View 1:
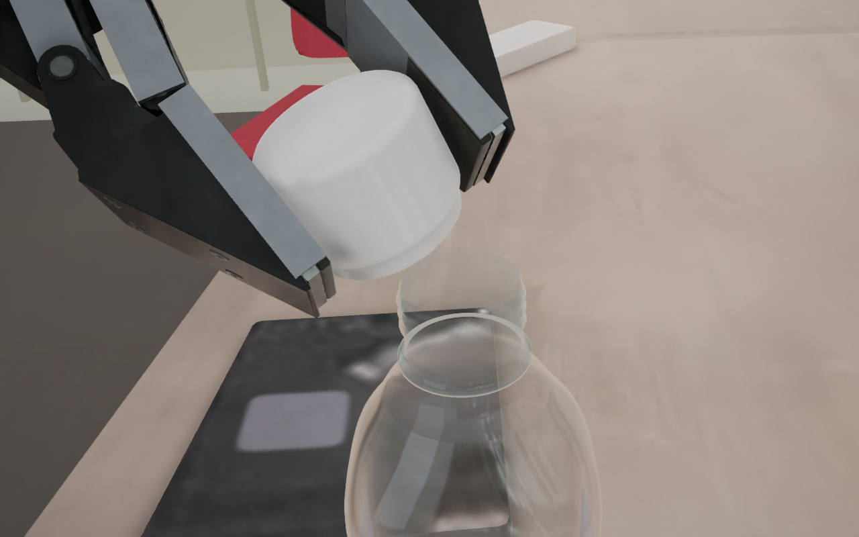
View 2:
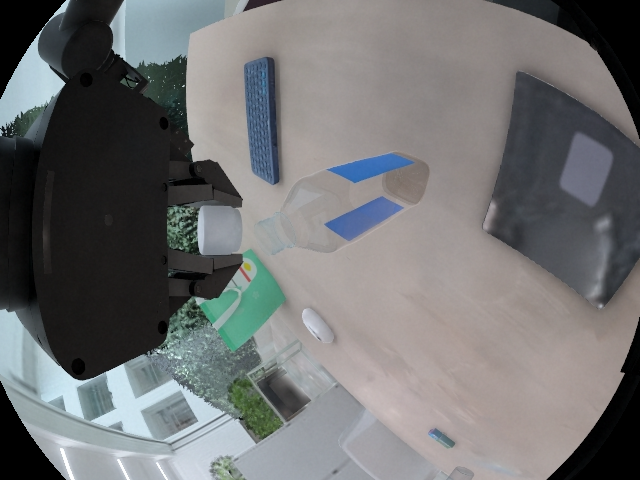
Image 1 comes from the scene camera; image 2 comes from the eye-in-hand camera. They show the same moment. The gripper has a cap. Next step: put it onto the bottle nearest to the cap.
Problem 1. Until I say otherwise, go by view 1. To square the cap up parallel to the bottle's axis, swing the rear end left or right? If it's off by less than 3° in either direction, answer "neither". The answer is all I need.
right

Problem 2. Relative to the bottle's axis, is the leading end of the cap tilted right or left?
right

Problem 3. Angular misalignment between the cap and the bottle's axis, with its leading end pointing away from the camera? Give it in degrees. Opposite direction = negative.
+11

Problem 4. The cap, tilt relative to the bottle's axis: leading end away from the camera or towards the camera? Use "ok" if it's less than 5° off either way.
away

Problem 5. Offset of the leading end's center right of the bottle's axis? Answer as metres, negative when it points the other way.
-0.0128

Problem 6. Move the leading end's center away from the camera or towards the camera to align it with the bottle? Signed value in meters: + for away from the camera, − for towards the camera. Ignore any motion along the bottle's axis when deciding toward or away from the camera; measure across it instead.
+0.0055

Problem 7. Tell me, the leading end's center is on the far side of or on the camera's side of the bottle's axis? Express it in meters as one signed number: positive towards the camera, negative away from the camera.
+0.0055

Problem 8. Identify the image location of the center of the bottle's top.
(460, 288)

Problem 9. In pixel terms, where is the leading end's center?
(390, 225)

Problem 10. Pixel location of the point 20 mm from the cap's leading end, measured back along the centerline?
(342, 141)

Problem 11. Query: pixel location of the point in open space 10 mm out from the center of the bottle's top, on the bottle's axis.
(458, 245)

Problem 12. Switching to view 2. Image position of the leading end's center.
(235, 230)

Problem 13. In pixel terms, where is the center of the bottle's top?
(265, 238)

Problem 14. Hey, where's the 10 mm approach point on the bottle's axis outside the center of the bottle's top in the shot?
(253, 244)

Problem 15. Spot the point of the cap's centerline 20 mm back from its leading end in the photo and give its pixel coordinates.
(207, 230)

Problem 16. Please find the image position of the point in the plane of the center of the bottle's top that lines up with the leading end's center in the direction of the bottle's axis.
(258, 220)

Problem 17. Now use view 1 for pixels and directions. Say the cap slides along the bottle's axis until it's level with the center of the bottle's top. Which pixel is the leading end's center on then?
(399, 307)
